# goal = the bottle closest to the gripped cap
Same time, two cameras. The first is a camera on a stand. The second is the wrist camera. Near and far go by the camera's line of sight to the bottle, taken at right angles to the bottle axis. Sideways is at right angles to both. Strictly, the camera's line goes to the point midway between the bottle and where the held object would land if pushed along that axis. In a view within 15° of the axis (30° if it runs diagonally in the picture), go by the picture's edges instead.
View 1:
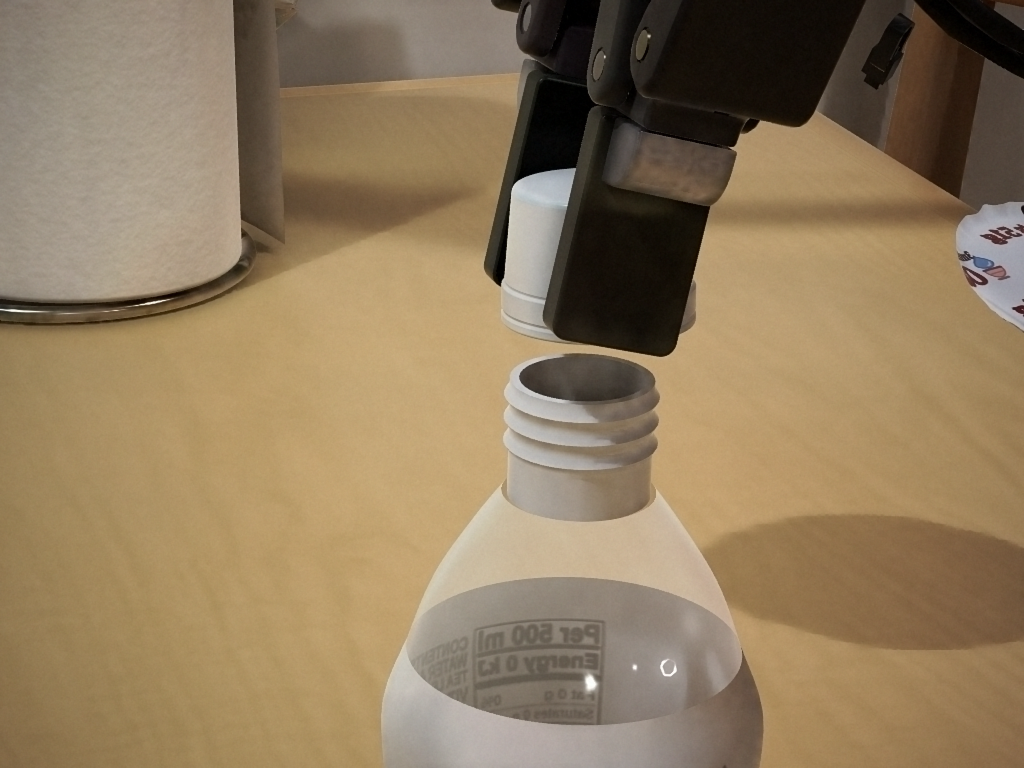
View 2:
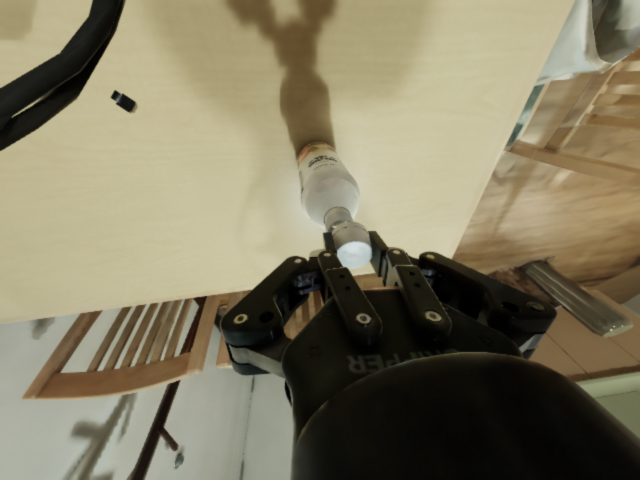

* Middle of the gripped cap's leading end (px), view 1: x=598, y=320
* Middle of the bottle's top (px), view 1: x=582, y=378
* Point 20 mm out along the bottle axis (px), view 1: x=585, y=267
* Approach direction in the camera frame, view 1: [-0.02, 0.94, 0.35]
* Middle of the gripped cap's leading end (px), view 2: x=348, y=237
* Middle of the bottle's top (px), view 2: x=341, y=231
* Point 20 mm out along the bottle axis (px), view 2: x=346, y=245
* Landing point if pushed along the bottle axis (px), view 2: x=345, y=229
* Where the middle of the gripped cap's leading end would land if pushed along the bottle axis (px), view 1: x=596, y=385
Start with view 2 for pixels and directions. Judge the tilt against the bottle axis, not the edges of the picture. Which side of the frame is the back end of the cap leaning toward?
Left
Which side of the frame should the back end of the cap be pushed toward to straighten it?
Right
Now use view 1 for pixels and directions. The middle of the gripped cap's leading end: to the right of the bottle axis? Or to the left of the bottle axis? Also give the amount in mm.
2 mm right
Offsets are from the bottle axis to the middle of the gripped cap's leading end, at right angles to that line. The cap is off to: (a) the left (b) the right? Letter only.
b
